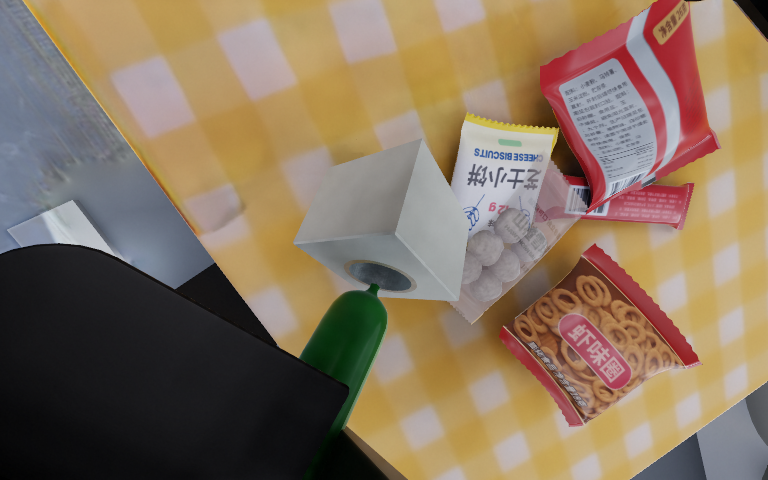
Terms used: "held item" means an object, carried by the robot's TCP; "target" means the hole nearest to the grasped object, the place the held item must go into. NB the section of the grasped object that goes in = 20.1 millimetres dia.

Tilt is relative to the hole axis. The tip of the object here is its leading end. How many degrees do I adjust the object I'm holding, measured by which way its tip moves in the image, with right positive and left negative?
-10.4°

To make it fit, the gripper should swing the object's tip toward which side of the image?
Left

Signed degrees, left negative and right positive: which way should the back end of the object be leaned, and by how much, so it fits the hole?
+10.4°

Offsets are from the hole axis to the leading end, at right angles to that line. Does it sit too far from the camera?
Yes.

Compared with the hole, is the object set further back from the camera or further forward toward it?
Further back

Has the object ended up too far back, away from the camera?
Yes
